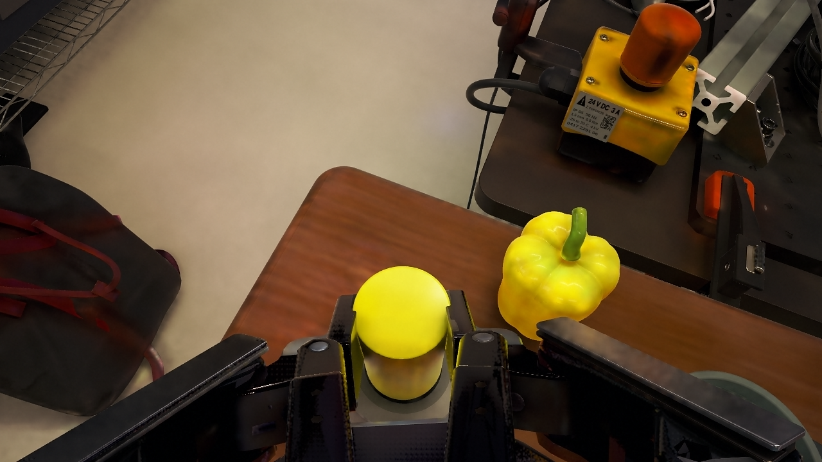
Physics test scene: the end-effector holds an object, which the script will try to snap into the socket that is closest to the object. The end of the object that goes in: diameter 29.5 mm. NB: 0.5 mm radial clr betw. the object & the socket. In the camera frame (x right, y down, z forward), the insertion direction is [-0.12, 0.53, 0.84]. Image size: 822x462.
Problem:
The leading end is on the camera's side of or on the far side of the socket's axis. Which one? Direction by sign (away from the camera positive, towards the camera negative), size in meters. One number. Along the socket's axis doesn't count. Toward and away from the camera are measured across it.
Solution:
-0.0001

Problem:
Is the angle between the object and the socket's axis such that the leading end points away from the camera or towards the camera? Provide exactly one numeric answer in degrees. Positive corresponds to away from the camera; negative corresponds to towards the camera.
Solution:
+6.4

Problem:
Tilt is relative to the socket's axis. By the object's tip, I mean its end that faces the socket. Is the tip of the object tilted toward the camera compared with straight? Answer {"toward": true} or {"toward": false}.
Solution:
{"toward": false}

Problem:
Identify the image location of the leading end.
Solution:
(403, 361)

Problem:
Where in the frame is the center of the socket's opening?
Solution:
(403, 364)

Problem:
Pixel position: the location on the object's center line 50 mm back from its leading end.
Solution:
(401, 319)

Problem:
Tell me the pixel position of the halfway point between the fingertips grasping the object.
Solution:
(402, 319)

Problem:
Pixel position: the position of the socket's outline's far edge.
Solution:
(414, 330)

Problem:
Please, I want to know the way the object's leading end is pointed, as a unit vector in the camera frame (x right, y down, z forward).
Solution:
[0.00, 0.46, 0.89]

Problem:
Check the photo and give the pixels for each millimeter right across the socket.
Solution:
2.6

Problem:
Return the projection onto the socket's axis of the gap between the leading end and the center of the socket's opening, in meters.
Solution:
0.0036 m

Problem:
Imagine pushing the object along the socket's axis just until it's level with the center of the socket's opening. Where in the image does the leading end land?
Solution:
(402, 364)
